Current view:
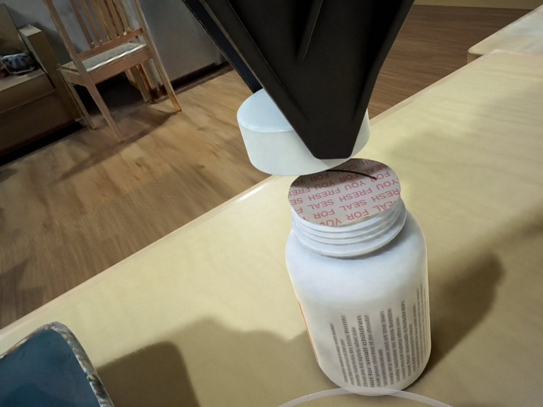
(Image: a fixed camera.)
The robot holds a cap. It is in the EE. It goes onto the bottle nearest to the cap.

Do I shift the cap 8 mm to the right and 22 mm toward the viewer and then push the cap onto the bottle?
Yes. It's already straight, so go ahead.
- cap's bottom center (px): (308, 141)
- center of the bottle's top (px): (341, 188)
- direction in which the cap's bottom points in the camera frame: [0.25, 0.78, 0.57]
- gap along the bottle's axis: 8 mm
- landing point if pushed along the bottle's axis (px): (312, 160)
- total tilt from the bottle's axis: 0°
